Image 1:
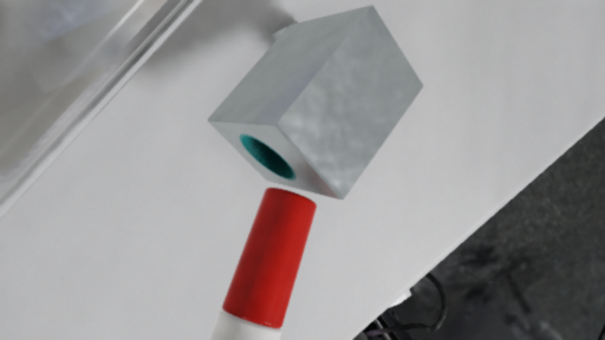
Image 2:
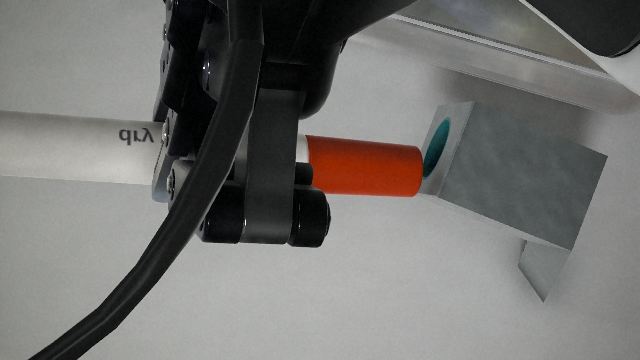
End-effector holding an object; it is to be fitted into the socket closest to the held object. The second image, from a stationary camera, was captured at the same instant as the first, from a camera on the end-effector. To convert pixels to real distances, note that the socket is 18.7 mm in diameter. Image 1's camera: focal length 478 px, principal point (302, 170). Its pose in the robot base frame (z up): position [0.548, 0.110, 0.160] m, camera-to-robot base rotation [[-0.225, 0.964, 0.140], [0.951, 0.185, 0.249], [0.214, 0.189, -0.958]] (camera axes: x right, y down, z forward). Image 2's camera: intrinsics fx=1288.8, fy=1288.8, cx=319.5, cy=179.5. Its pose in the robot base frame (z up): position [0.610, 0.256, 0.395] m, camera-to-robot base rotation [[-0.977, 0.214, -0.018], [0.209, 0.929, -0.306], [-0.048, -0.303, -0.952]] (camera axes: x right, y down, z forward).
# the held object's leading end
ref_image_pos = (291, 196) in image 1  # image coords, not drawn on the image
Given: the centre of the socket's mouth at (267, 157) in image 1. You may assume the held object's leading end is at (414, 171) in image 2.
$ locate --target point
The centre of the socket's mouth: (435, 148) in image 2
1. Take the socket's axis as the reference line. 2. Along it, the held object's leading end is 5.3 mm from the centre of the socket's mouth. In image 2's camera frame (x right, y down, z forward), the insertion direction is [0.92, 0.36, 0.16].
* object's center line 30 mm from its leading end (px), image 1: (257, 300)
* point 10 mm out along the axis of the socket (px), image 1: (246, 184)
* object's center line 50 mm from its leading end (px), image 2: (250, 160)
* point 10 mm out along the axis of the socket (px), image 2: (405, 136)
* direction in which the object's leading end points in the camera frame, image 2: [0.96, 0.06, 0.28]
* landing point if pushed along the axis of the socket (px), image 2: (431, 178)
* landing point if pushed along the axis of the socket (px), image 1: (302, 181)

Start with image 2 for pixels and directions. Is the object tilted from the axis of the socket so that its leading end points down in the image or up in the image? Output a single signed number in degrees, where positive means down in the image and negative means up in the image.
-17

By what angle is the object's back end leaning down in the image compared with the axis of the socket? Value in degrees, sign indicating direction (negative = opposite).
17

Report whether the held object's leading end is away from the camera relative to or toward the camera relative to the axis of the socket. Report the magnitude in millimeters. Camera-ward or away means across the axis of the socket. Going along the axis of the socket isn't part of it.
toward, 9 mm

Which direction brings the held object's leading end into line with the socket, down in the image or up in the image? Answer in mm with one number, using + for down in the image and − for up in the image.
-9

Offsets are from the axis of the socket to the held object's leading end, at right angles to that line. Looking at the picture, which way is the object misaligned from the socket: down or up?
Down

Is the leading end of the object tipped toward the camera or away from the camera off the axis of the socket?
away

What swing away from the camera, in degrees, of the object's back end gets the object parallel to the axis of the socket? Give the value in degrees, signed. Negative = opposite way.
8

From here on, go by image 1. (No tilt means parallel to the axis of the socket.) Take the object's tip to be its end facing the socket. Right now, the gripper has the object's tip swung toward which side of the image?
Left

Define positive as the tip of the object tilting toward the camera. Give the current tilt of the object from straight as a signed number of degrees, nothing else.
3
